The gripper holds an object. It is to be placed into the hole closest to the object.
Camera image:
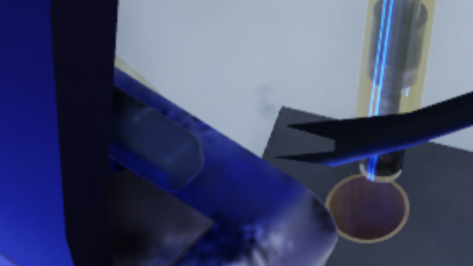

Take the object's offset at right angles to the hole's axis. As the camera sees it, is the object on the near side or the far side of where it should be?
the far side
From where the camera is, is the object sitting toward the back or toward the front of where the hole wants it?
back
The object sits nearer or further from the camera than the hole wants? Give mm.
Further, 5.6 mm.
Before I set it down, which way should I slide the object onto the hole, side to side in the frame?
Left
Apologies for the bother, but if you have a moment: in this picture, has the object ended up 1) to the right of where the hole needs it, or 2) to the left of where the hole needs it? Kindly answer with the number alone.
1
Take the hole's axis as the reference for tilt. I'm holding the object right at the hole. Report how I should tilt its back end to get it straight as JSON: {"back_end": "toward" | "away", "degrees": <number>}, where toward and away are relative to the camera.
{"back_end": "toward", "degrees": 10}
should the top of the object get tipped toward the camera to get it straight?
yes
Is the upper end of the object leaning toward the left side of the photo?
No
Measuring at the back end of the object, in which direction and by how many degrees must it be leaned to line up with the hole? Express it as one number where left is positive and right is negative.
+6°
